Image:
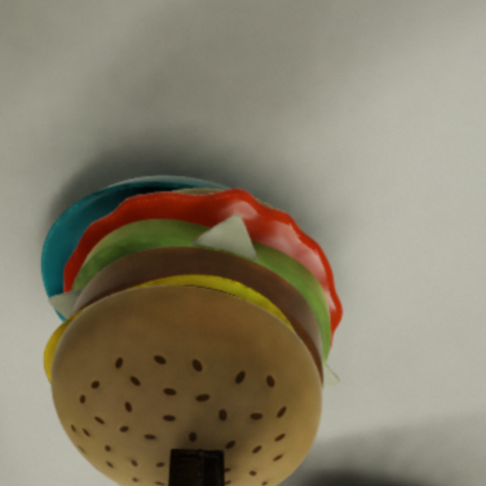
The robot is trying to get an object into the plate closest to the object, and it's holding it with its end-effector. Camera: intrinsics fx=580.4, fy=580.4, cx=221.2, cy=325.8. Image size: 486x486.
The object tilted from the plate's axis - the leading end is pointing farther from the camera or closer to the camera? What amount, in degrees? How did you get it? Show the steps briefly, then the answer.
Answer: Leading end at (209, 289)
50 mm back along its center line: (186, 415)
If it were straight, that would be at (169, 430)
The difference has a component of 17.0 px closer to the camera
At about 2.11 px/mm, that's 17.0 / 2.11 = 8.1 mm
Its tail end leans asin(8.1 / 50) = 9° that way, so its leading end points farther from the camera
Final answer: Farther, 9 degrees
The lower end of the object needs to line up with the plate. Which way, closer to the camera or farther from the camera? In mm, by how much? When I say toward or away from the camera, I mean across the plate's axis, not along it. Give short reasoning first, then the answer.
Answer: Leading end at (209, 289), plate at (183, 307)
Gap along the axis ≈ 7.4 mm
Pushed straight in, it lands at (214, 273)
Its miss has a component of 42.4 px closer to the camera
Scale that way ≈ 2.11 px/mm
Offset = 42.4 / 2.11 = 20.1 mm
Final answer: Farther, 20.1 mm
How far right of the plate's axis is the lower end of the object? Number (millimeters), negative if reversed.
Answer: +6.4
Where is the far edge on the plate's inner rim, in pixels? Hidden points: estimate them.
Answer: (161, 384)
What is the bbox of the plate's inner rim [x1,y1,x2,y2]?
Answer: [46, 187, 327, 392]
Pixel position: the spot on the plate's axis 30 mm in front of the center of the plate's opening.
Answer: (160, 378)
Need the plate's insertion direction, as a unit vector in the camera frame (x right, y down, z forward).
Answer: [0.19, -0.74, 0.65]
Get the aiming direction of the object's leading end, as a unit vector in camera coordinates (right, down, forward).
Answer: [0.10, -0.64, 0.76]
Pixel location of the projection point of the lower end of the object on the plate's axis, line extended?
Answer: (177, 324)
